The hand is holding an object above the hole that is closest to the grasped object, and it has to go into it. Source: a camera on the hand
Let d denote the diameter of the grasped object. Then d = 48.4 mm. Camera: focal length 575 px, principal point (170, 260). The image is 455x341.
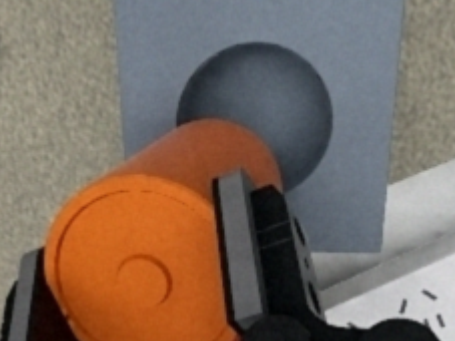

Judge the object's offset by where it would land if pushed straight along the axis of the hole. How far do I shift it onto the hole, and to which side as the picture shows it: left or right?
13 mm to the right
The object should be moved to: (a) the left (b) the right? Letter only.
b
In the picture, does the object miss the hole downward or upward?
It misses downward in the picture.
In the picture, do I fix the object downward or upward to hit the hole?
Fix it upward in the picture.
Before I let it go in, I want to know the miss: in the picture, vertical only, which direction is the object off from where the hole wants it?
Down
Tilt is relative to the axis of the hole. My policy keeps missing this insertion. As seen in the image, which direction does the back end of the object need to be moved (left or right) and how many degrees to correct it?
Right, 6 degrees
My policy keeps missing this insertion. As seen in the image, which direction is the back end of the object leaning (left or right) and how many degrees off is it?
Left, 6 degrees
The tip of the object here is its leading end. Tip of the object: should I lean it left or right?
Left.
